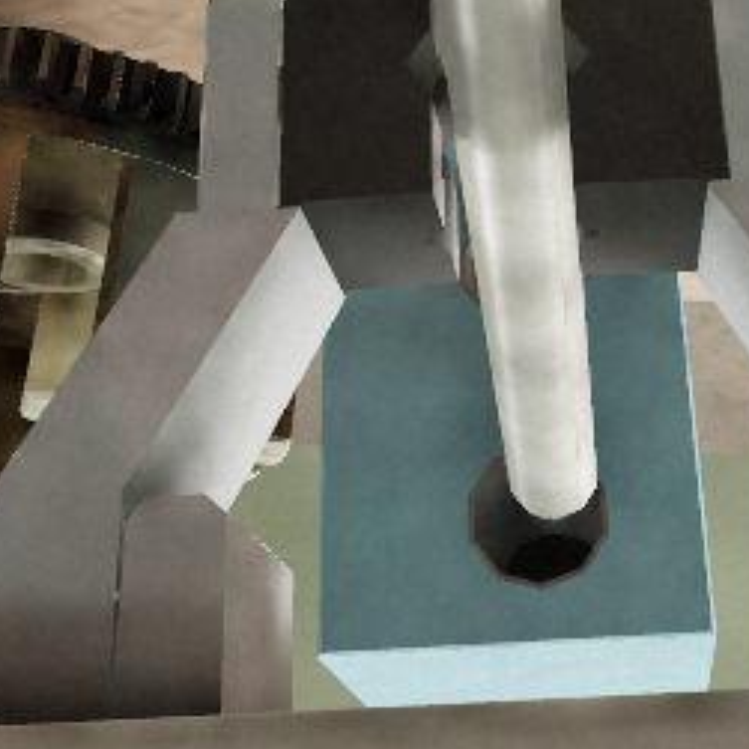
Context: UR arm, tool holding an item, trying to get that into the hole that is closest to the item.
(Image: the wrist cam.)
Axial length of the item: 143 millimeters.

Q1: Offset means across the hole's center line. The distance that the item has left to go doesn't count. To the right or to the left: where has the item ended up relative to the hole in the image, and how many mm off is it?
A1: To the right, 2.6 mm

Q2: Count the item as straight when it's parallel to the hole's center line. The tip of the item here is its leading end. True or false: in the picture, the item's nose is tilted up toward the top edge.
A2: False
